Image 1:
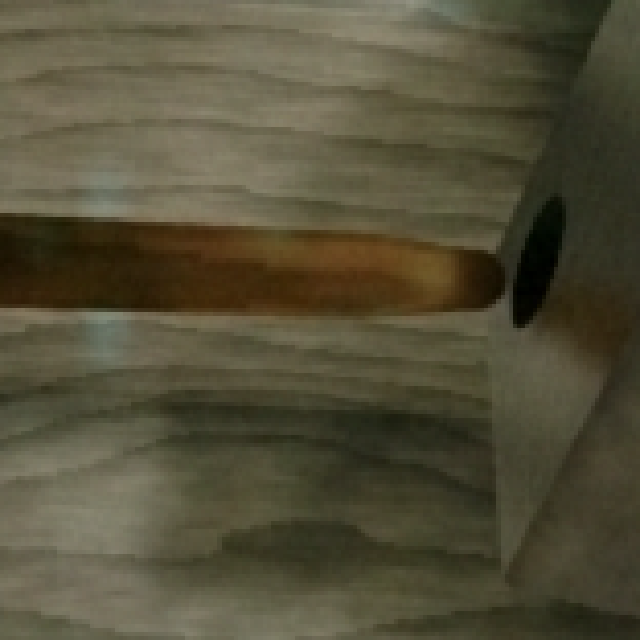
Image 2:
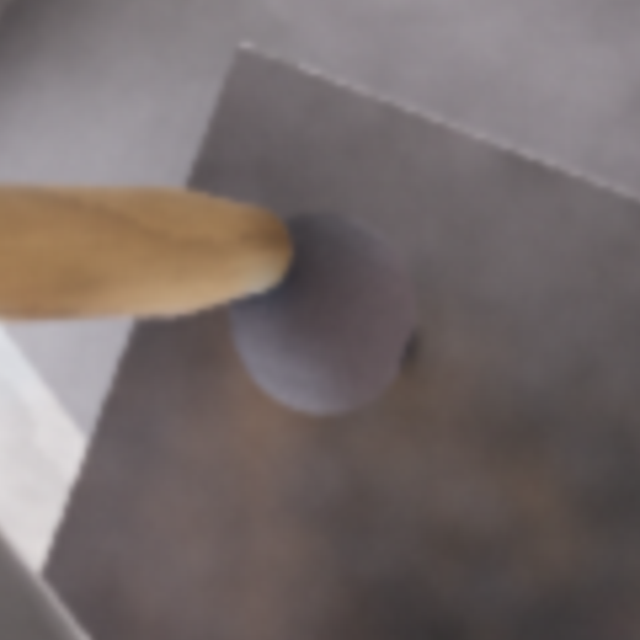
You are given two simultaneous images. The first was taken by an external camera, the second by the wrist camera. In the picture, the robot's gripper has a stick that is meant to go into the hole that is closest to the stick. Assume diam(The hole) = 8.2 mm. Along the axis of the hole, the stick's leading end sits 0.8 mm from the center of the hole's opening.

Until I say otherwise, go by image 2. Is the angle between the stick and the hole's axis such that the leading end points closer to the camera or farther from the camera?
closer
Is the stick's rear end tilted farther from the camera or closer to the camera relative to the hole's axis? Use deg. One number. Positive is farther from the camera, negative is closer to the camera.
9
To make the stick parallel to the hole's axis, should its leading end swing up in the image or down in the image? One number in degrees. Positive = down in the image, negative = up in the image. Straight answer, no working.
12
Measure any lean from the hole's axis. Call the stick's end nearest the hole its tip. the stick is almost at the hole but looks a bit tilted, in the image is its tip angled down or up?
its tip is angled up.
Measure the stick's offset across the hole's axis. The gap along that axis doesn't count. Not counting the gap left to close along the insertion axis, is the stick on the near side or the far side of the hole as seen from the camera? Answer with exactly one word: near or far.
far
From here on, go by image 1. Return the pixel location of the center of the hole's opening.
[537, 260]
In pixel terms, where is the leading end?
[504, 281]
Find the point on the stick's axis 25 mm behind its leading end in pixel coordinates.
[57, 263]
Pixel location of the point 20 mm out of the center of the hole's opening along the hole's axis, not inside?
[194, 156]
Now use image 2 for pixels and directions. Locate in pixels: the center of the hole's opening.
[322, 311]
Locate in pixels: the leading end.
[268, 248]
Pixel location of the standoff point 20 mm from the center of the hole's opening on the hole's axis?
[184, 251]
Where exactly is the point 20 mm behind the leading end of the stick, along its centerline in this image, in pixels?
[18, 252]
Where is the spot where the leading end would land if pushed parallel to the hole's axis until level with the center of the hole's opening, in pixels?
[273, 251]
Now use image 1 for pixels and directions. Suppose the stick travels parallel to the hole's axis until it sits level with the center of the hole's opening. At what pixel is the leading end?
[517, 285]
